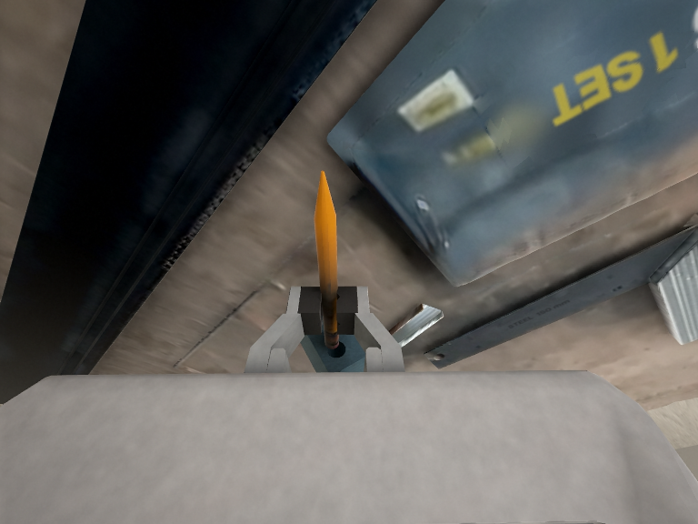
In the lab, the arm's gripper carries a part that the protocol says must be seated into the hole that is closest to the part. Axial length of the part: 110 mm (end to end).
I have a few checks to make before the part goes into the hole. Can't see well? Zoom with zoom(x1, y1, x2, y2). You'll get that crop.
zoom(280, 290, 380, 390)
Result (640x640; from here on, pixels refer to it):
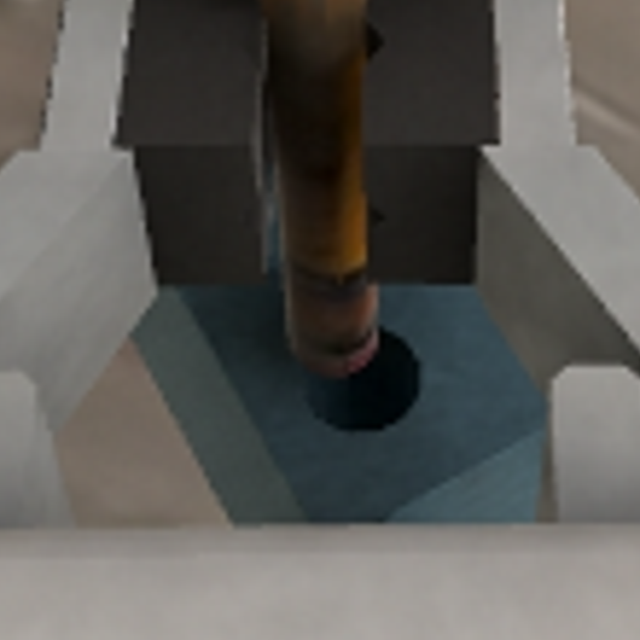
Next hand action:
Swing the part's tail end 4 degrees away from the camera, pivoting on its leading end. Move the part 2.3 mm right and 3.2 mm towards the camera. Then push it straight in.
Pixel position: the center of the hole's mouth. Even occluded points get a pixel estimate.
(361, 378)
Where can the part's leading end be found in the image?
(334, 346)
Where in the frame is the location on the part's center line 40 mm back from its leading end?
(320, 84)
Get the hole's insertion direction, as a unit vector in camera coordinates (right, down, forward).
[0.00, 0.75, 0.66]
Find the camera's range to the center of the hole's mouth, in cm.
17.5 cm
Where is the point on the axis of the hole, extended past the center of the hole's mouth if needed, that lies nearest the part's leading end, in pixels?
(361, 375)
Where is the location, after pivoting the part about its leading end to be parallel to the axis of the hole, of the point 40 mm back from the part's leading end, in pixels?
(316, 59)
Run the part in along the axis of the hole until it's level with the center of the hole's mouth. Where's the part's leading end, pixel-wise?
(334, 349)
